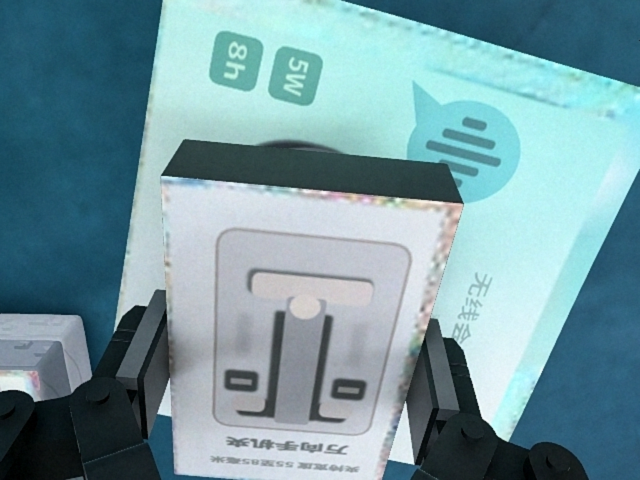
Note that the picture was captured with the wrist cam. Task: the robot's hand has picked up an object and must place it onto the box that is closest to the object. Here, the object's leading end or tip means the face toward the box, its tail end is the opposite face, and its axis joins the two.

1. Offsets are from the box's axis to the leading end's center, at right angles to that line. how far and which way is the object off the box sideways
20.6 mm left
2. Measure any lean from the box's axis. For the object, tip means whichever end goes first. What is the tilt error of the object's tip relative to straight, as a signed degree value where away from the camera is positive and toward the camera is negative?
-10°
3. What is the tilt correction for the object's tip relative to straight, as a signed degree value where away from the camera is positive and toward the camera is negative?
+10°
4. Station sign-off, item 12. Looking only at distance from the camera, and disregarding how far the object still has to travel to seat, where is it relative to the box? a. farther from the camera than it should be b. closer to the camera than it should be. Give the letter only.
a
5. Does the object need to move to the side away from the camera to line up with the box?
No
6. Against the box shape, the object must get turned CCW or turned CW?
CW
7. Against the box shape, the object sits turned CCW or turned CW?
CCW
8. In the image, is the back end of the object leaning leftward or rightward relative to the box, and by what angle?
Leftward, 2°
